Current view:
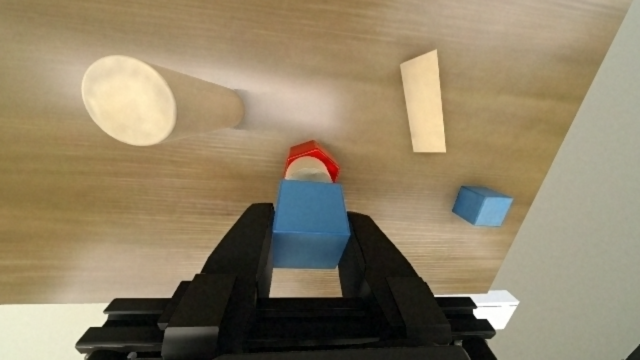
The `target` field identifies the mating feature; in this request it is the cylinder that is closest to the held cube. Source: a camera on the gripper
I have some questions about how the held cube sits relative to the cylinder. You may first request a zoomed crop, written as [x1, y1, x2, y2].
[240, 130, 390, 280]
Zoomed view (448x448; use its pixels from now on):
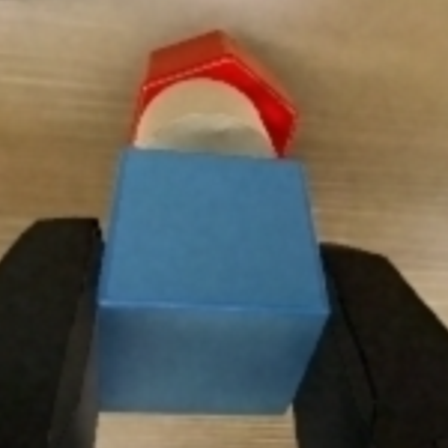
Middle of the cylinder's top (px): (206, 188)
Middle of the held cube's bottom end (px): (204, 212)
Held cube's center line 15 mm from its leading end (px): (205, 284)
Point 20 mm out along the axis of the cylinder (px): (213, 240)
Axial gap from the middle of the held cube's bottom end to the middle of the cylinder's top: 9.6 mm
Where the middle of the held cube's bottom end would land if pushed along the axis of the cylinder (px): (202, 190)
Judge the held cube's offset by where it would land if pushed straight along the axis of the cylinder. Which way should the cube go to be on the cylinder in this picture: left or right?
right
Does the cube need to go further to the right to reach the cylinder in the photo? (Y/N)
Y
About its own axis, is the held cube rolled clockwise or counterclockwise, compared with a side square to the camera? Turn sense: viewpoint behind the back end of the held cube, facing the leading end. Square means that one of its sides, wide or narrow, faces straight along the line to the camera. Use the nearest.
Clockwise
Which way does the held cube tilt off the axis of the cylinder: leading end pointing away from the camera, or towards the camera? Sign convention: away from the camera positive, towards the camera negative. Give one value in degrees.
-20.6
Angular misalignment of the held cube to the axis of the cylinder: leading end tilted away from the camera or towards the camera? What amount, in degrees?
20.6° towards
